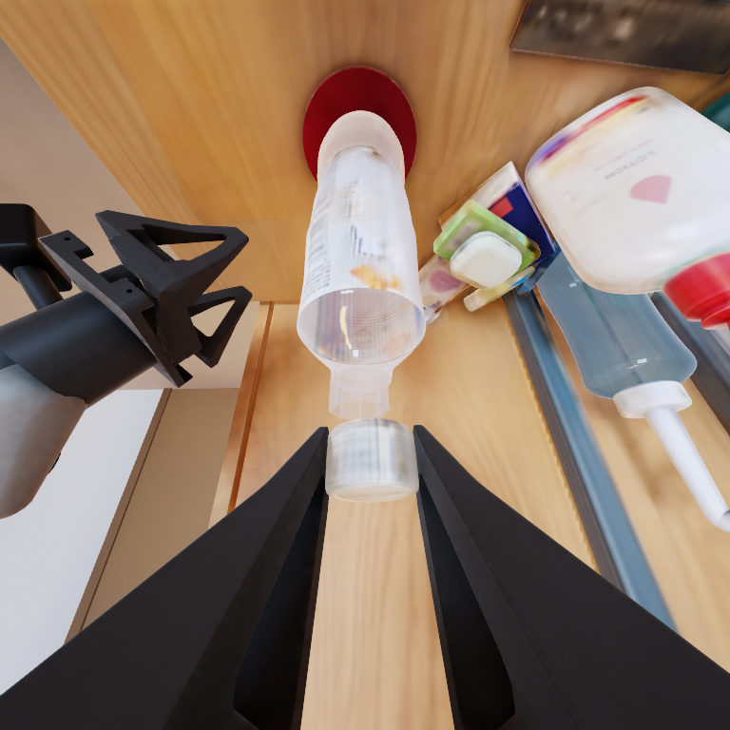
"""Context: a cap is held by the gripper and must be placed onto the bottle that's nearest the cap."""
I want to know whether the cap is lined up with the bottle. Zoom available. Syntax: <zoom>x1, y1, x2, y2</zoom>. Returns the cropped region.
<zoom>280, 330, 490, 540</zoom>
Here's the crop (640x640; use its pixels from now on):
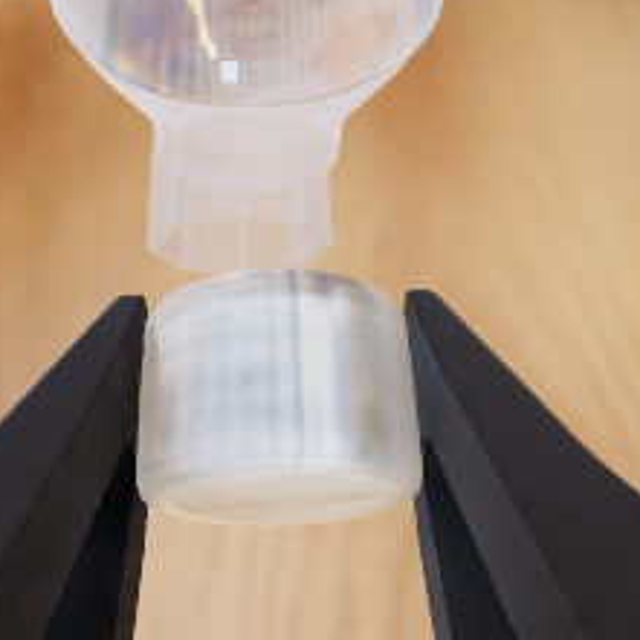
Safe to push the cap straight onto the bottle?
No. Tilt the cap's rear end 8 degrees farther from the camera, pivoting on its leading end. Shift the cap 4.3 mm left and 8.8 mm farther from the camera. Then slide it straight on.
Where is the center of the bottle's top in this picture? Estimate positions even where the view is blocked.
[238, 248]
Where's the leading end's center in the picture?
[274, 316]
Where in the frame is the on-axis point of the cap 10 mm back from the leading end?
[277, 405]
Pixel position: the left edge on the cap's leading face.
[155, 318]
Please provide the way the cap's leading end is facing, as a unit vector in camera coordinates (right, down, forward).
[-0.01, -0.80, 0.60]
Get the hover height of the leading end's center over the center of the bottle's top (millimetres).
11.2
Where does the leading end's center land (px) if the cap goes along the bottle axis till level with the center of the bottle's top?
[273, 223]
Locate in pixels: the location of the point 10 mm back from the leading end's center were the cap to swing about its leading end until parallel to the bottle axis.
[276, 409]
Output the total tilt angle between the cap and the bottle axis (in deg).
8
